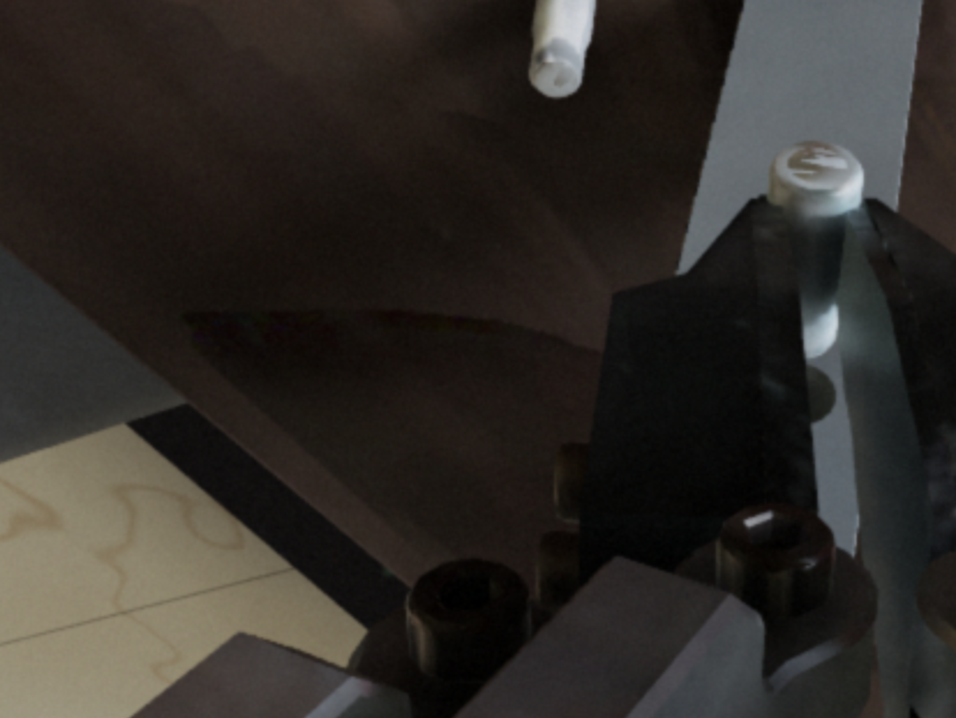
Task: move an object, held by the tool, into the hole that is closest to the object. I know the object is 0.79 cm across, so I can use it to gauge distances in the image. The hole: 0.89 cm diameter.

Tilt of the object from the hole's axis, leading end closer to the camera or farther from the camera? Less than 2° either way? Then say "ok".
Closer
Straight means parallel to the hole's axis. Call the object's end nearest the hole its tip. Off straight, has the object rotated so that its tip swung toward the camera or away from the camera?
Toward the camera
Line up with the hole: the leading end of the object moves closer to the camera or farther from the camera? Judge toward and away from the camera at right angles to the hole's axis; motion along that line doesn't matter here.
Farther
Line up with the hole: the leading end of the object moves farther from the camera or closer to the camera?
Farther
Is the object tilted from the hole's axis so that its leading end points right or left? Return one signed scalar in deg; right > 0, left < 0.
1
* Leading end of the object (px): [799, 336]
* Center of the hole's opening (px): [794, 393]
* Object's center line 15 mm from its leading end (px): [812, 207]
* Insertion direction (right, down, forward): [-0.02, 0.63, 0.77]
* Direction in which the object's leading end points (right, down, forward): [-0.02, 0.70, 0.71]
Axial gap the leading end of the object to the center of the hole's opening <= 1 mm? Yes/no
No
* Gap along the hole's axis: 19.7 mm
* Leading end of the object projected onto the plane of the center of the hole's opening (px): [784, 465]
